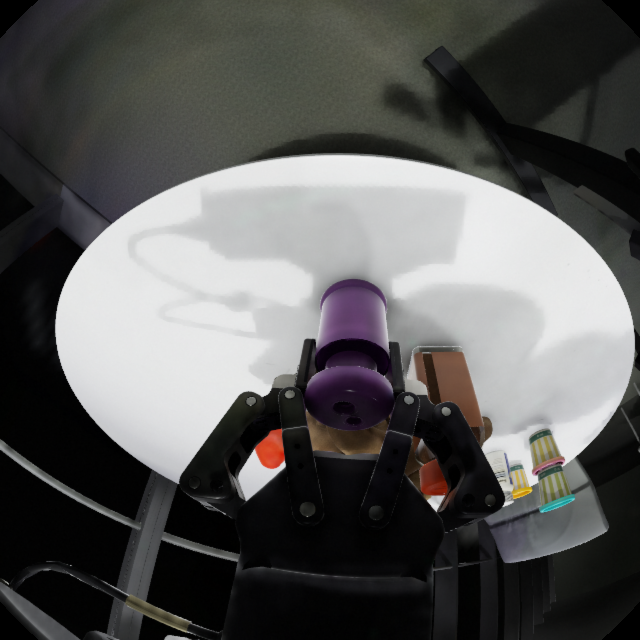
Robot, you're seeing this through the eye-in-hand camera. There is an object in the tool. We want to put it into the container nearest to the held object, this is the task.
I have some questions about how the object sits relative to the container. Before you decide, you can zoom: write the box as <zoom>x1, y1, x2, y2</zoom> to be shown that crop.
<zoom>320, 320, 460, 460</zoom>
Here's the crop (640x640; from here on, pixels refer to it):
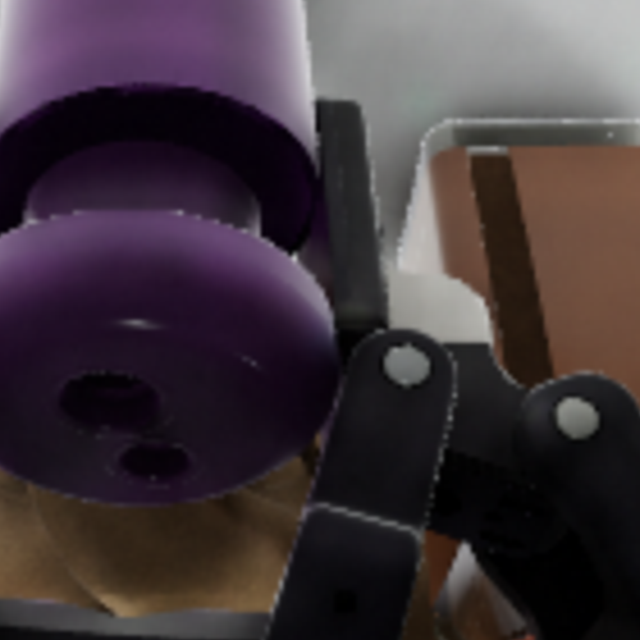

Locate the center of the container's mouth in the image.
[147, 206]

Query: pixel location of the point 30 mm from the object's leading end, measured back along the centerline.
[129, 428]

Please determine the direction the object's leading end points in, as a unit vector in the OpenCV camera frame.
[0.12, -0.63, 0.77]

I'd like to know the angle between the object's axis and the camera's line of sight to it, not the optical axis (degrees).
49°

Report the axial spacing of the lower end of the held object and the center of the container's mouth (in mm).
1.1 mm

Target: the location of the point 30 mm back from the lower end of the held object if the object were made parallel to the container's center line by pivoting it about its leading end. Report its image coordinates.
[134, 433]

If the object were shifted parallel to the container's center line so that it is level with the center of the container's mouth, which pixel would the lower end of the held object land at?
[142, 216]
